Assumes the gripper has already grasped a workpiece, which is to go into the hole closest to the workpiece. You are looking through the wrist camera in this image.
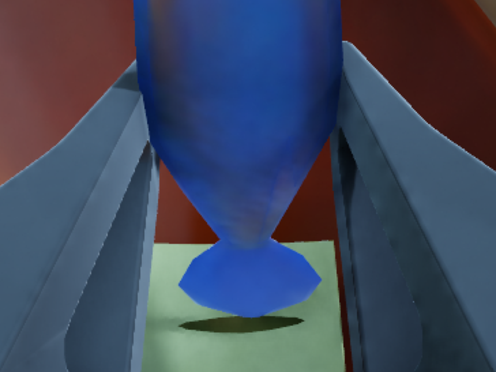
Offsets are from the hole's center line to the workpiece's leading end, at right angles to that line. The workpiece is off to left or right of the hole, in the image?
Right
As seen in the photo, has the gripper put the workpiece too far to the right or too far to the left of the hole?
It has put it too far to the right.
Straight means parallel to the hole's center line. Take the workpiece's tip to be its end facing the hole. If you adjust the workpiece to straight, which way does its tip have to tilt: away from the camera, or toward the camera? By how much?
Toward the camera, 2 degrees
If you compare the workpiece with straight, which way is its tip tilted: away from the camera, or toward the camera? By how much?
Away from the camera, 2 degrees
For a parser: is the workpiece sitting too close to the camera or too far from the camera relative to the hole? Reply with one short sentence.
It is too close to the camera.
